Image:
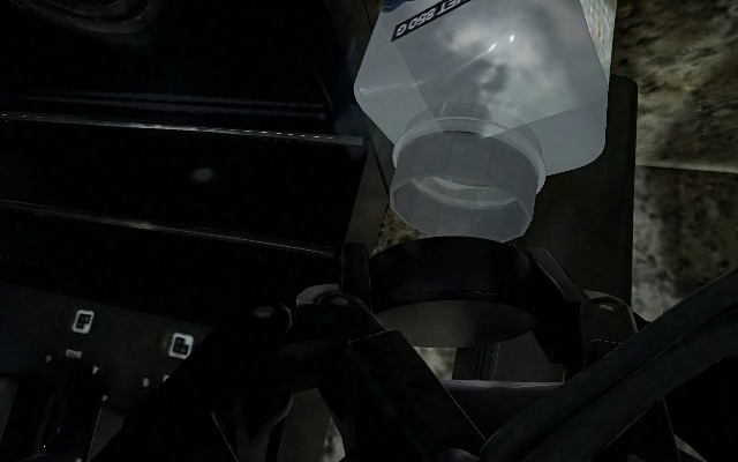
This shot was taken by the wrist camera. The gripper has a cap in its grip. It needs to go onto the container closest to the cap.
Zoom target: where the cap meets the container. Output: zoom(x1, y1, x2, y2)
zoom(320, 140, 590, 410)
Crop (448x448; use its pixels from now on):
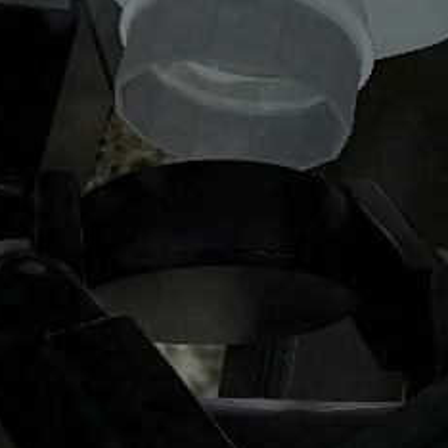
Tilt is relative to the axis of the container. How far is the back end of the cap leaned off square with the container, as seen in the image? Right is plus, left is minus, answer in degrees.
14°
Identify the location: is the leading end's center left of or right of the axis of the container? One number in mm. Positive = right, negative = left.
-0.2
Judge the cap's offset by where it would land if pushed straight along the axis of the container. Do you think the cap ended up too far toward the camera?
No
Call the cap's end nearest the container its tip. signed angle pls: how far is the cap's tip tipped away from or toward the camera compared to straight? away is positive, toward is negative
+2°
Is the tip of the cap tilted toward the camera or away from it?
away
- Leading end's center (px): (206, 219)
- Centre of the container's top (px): (227, 122)
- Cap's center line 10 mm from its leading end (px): (209, 266)
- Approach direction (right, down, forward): [0.25, -0.88, 0.40]
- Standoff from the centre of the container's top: 21.1 mm
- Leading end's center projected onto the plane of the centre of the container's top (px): (224, 128)
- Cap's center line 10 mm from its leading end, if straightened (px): (196, 265)
